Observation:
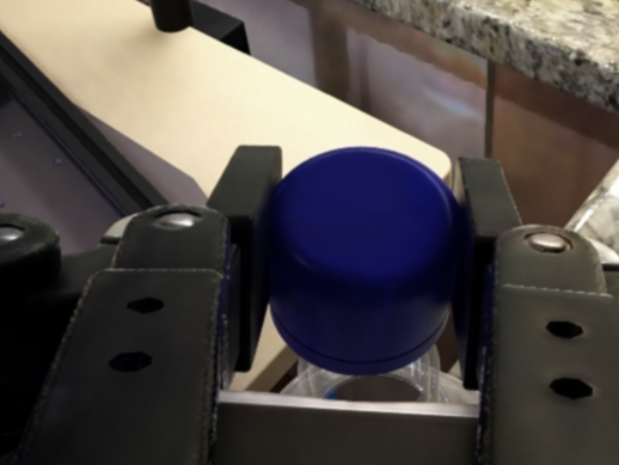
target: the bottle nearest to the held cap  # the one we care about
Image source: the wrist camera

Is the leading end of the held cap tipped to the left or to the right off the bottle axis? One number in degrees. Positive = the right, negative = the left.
-6
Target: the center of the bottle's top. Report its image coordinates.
(368, 365)
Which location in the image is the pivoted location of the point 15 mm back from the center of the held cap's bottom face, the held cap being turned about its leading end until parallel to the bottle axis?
(352, 238)
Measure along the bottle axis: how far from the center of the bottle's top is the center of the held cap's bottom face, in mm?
17 mm
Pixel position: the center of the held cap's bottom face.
(359, 296)
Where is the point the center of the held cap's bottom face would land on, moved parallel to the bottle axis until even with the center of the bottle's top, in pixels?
(366, 352)
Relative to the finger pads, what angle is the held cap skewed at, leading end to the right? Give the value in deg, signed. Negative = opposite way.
0
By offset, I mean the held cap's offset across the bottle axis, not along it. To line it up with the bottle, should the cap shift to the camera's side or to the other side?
the camera's side
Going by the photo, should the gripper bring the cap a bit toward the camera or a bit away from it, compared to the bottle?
A bit toward the camera, 3 mm.
